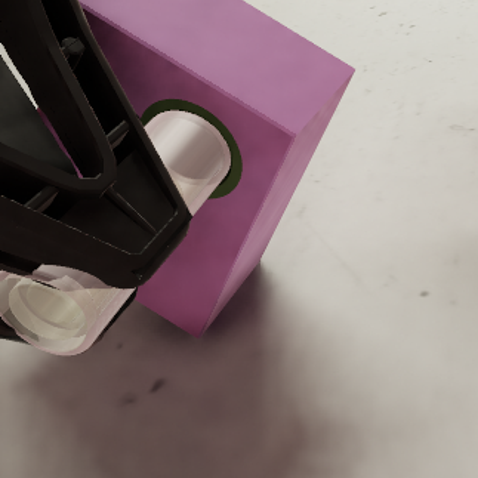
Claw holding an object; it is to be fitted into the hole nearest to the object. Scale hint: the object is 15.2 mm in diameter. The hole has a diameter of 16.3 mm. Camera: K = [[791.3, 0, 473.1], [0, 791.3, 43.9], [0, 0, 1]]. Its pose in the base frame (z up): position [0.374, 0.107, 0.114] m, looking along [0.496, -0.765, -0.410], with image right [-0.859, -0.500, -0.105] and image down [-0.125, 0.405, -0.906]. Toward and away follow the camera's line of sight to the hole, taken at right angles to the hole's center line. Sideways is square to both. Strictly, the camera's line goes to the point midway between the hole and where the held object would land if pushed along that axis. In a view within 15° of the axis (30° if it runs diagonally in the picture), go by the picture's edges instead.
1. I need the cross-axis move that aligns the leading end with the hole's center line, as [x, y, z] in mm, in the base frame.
[3.0, 0.7, -2.8]
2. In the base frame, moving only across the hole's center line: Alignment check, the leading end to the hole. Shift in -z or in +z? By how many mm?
-z, 2.8 mm
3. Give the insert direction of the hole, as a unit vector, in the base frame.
[0.24, -0.97, 0.00]
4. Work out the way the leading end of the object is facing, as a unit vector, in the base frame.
[0.31, -0.95, 0.05]
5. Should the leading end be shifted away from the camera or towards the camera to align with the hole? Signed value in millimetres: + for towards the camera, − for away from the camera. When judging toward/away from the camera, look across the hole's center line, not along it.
-4.2
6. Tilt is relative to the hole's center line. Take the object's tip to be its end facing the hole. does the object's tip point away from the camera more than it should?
yes
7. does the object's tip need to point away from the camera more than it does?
no
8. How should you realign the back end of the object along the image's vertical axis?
Tilt it up
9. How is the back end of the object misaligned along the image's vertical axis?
Tilted down
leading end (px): [188, 148]
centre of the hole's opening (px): [189, 150]
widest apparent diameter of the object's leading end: 93 px
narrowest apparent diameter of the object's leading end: 65 px
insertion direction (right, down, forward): [0.28, -0.42, 0.86]
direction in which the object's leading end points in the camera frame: [0.20, -0.47, 0.86]
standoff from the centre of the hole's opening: 3.5 mm
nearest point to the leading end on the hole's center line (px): [177, 161]
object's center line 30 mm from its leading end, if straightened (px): [57, 268]
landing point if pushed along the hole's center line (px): [200, 137]
